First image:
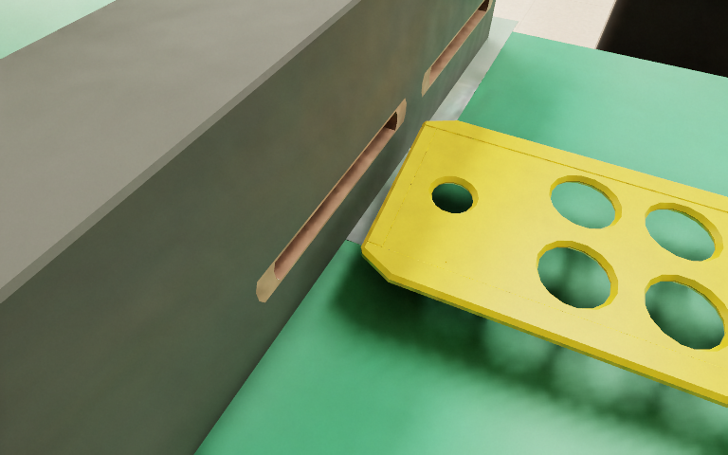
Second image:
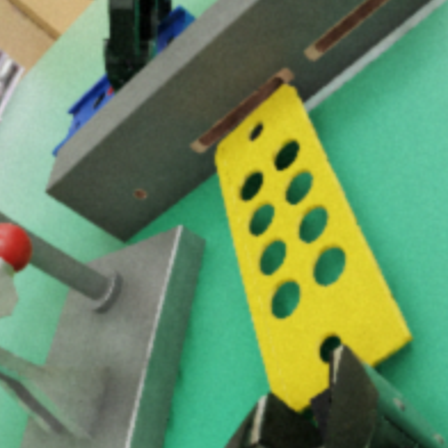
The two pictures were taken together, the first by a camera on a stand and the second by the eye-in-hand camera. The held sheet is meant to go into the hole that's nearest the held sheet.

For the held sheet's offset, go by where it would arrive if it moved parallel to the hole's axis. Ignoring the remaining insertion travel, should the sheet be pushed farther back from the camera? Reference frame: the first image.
No.
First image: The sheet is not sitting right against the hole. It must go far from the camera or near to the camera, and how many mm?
Near to the camera, by 5 mm.
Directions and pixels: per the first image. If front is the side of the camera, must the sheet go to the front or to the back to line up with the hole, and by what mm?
To the front, 5 mm.
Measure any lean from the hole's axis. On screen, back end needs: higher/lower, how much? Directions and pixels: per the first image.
Lower, 2°
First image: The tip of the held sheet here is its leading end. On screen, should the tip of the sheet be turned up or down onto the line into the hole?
up
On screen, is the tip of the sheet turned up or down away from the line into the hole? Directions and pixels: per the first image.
down
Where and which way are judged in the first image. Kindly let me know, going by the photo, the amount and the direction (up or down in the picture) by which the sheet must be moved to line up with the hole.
Down, 5 mm
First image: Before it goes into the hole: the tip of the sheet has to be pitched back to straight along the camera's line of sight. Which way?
Away from the lens
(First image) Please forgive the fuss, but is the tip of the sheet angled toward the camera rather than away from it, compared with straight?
Yes
